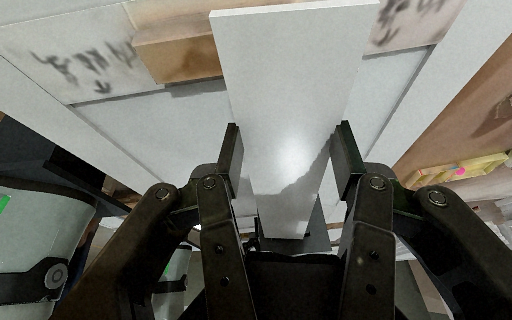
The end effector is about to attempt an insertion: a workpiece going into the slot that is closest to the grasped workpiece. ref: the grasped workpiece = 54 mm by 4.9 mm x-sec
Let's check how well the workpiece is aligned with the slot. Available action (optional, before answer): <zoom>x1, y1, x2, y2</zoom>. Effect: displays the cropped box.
<zoom>230, 170, 330, 270</zoom>
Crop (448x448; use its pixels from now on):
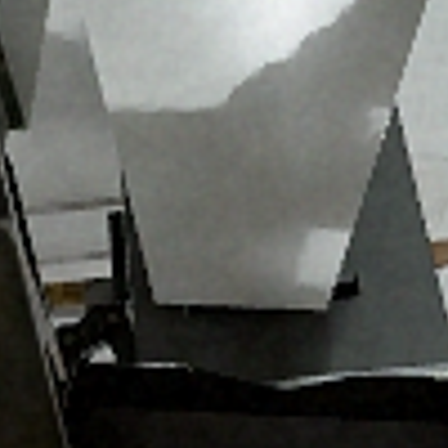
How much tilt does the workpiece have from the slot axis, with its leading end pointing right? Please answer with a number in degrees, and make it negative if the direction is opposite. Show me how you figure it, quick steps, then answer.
Leading end at (240, 299)
50 mm back along its center line: (241, 252)
If it were straight, that would be at (236, 265)
The difference has a component of 5.9 px right
At about 3.65 px/mm, that's 5.9 / 3.65 = 1.6 mm
Its rear end leans asin(1.6 / 50) = 2° that way, so its leading end points left
=> -2
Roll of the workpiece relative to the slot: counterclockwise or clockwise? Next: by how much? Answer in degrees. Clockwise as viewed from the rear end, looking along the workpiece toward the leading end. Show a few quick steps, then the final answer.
Across its leading end, its midline runs from (156, 295) to (326, 302)
Matched to the slot, that would run from (156, 307) to (324, 290)
So it's rolled about 8° clockwise
=> clockwise, 8°
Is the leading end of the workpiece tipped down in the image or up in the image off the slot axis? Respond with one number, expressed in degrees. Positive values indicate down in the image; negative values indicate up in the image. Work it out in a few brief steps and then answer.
Leading end at (240, 299)
50 mm back along its center line: (241, 252)
If it were straight, that would be at (236, 265)
The difference has a component of 13.3 px up in the image
At about 3.72 px/mm, that's 13.3 / 3.72 = 3.6 mm
Its rear end leans asin(3.6 / 50) = 4° that way, so its leading end points down in the image
=> +4
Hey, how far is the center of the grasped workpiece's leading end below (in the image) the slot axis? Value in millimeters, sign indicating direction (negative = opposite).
+2.7
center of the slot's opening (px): (270, 293)
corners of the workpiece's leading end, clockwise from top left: (156, 288), (325, 294), (326, 310), (155, 303)
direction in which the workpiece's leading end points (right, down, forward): [0.10, 0.55, 0.83]
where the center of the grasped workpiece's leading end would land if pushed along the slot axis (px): (240, 302)
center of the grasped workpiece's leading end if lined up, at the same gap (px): (270, 289)
